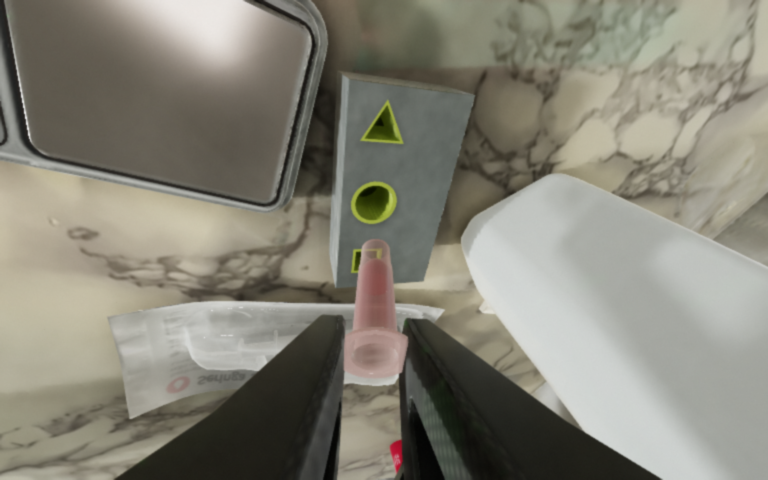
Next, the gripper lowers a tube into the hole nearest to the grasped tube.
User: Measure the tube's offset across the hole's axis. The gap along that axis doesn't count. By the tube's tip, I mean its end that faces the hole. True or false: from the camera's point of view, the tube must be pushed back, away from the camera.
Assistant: False
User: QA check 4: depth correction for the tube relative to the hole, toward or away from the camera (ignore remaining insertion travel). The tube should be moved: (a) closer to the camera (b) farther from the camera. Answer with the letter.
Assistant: a
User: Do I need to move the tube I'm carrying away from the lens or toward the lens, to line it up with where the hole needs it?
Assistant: I need to move it toward the lens.
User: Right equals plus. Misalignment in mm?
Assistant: -5 mm
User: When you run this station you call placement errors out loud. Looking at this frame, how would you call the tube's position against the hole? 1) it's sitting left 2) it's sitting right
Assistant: 1
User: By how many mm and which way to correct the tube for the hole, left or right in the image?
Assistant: 5 mm right
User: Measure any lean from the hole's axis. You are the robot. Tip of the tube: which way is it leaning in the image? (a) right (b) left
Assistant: a
